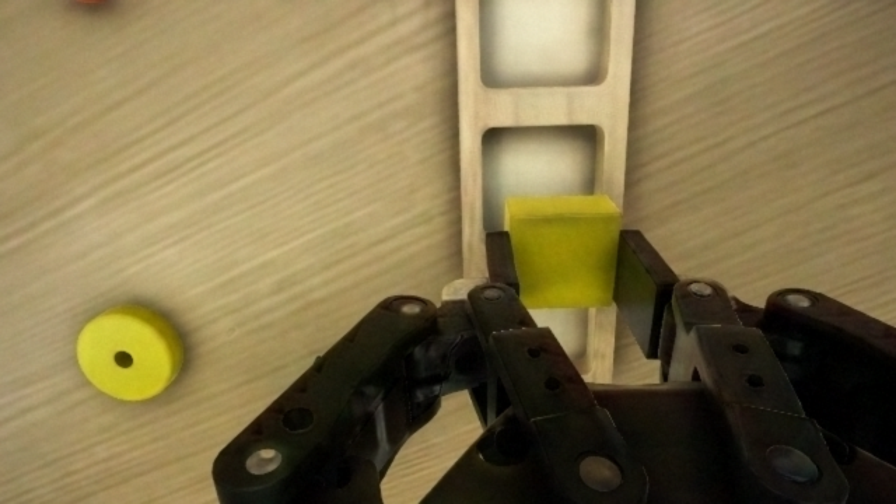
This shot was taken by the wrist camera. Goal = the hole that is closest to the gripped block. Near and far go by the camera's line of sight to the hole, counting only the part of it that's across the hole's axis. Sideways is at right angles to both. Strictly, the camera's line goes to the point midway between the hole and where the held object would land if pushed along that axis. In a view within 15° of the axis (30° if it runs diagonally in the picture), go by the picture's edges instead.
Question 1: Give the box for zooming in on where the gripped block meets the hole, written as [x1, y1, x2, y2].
[380, 100, 760, 480]
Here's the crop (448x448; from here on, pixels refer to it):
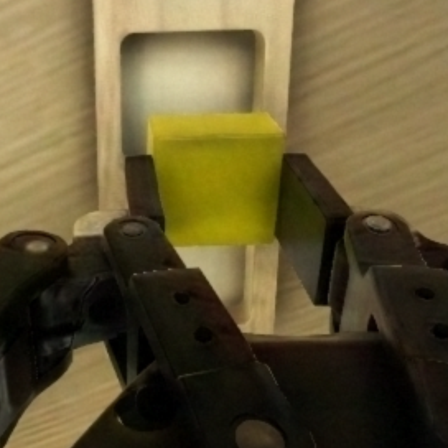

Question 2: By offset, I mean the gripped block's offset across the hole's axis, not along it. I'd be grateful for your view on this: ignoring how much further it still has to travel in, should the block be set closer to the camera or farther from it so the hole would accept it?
closer

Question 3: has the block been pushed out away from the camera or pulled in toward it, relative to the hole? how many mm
pushed out away from the camera, 15.0 mm

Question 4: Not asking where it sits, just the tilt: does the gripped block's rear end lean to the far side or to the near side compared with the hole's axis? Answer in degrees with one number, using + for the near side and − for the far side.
-6.4
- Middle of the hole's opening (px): (191, 102)
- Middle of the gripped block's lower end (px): (204, 167)
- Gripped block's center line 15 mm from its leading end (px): (215, 190)
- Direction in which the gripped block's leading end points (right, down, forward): [0.00, -0.40, 0.91]
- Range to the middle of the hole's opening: 19.1 cm

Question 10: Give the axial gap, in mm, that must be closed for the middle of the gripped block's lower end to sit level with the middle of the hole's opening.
Can't tell exactly when looking along the axis: probably 0 to 20 mm. A look from the side would settle it.
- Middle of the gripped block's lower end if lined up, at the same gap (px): (196, 110)
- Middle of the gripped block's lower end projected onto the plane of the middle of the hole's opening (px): (199, 156)
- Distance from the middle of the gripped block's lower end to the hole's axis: 16.0 mm
